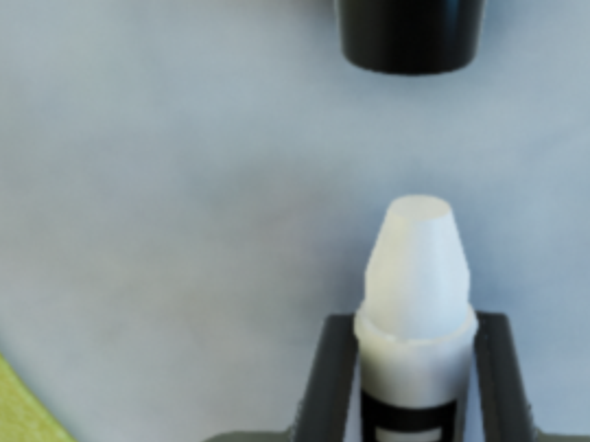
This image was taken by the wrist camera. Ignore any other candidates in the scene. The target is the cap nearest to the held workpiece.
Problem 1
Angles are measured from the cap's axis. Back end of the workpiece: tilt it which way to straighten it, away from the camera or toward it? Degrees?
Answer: Away from the camera, 9.6°
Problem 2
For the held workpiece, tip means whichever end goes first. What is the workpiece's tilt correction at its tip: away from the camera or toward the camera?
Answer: The tip needs 9.6° toward the camera.
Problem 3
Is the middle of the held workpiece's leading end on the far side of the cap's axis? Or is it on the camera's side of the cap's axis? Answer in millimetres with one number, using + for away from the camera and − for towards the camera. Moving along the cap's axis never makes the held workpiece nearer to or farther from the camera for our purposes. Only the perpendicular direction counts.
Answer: -3.1
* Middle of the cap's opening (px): [408, 50]
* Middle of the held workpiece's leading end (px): [420, 207]
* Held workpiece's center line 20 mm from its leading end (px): [415, 332]
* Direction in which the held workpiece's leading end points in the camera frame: [0.03, -0.87, -0.50]
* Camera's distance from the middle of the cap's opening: 8.0 cm
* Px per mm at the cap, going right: 8.4
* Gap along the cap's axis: 20.5 mm
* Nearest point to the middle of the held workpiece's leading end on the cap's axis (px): [405, 193]
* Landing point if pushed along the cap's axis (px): [426, 60]
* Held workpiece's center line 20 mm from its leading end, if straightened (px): [415, 318]
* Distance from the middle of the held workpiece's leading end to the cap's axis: 3.7 mm
